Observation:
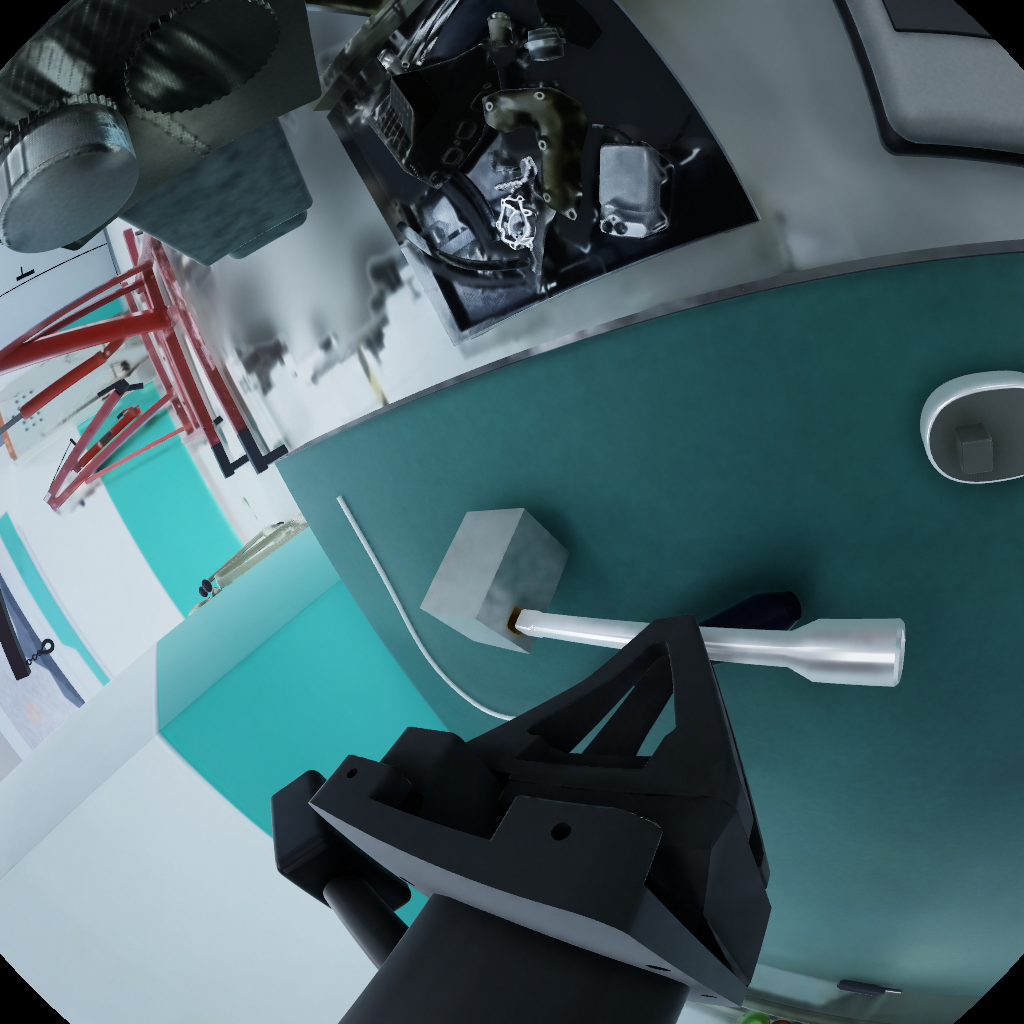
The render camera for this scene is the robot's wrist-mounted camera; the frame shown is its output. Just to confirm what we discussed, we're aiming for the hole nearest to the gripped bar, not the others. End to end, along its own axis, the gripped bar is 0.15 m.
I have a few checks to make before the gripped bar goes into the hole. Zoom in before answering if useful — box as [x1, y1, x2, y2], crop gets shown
[490, 580, 590, 680]
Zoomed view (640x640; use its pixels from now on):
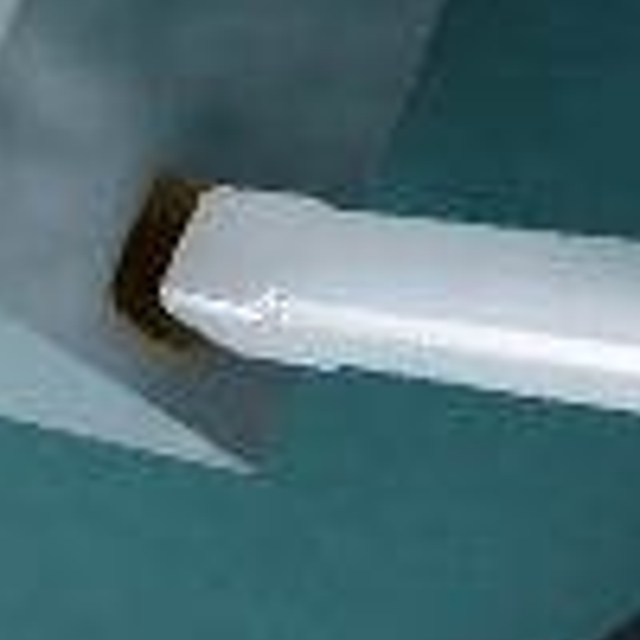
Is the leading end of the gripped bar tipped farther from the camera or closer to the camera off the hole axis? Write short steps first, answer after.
Leading end at [219, 269]
30 mm back along its center line: [520, 311]
If it were straight, that would be at [567, 323]
The difference has a component of 43.7 px closer to the camera
At about 9.65 px/mm, that's 43.7 / 9.65 = 4.5 mm
Its back end leans asin(4.5 / 30) = 9° that way, so its leading end points farther from the camera
Final answer: farther
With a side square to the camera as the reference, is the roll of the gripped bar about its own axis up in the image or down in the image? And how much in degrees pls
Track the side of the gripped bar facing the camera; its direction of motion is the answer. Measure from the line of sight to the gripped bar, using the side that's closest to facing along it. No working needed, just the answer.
19° up
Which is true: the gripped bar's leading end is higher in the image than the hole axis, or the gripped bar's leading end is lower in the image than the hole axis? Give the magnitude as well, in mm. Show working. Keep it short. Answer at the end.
Leading end at [219, 269], hole at [177, 264]
Gap along the axis ≈ 3.2 mm
Pushed straight in, it lands at [185, 263]
Its miss has a component of 1.6 px up in the image
Scale that way ≈ 14.28 px/mm
Offset = 1.6 / 14.28 = 0.1 mm
Final answer: 0.1 mm higher
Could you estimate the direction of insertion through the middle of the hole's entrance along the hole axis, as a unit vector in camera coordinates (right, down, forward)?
[-0.70, 0.04, 0.71]
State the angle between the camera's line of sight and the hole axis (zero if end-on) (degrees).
46
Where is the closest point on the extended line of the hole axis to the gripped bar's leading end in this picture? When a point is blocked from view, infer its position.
[211, 269]
